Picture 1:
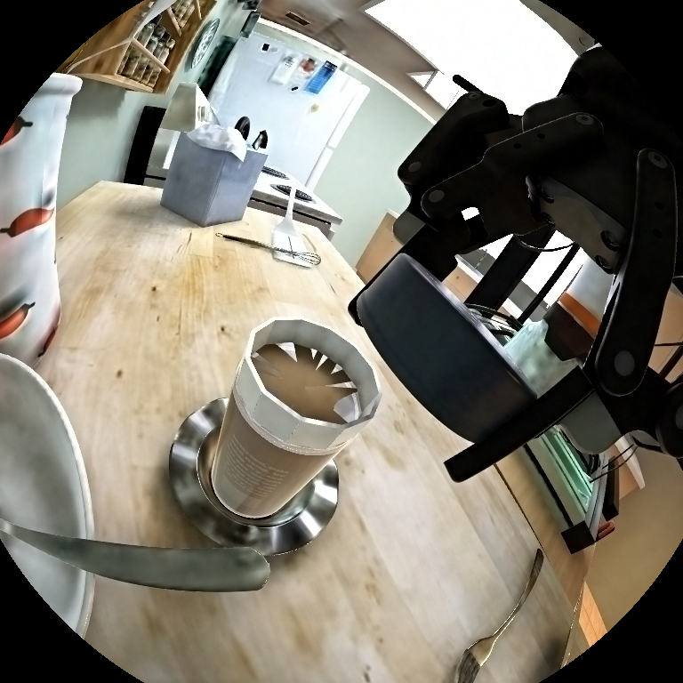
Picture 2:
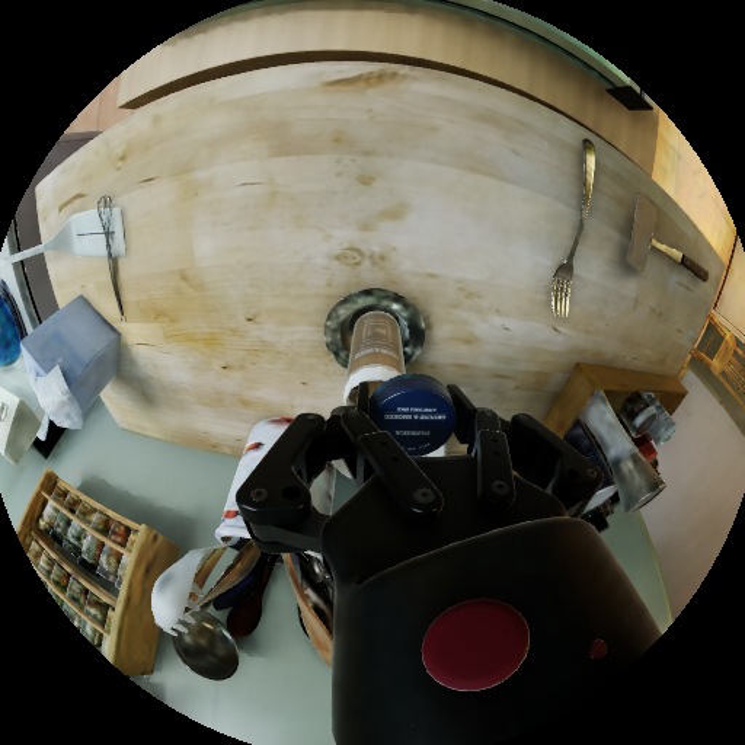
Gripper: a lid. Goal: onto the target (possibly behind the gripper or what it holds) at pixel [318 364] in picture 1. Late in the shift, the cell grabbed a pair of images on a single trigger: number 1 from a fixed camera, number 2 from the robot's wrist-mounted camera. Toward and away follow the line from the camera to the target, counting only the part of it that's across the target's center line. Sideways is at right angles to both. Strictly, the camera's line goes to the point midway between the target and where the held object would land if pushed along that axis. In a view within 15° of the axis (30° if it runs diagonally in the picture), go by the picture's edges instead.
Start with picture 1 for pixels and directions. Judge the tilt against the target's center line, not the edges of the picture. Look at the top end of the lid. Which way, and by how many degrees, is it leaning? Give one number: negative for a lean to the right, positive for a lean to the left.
-7°

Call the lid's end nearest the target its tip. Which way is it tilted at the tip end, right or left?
left

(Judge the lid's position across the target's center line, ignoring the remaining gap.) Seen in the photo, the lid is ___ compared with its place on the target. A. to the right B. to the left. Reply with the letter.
A

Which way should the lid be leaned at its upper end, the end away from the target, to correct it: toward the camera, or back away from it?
Toward the camera

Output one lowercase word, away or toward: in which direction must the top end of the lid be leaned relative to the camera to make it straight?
toward

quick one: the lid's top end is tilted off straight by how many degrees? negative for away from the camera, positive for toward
-8°
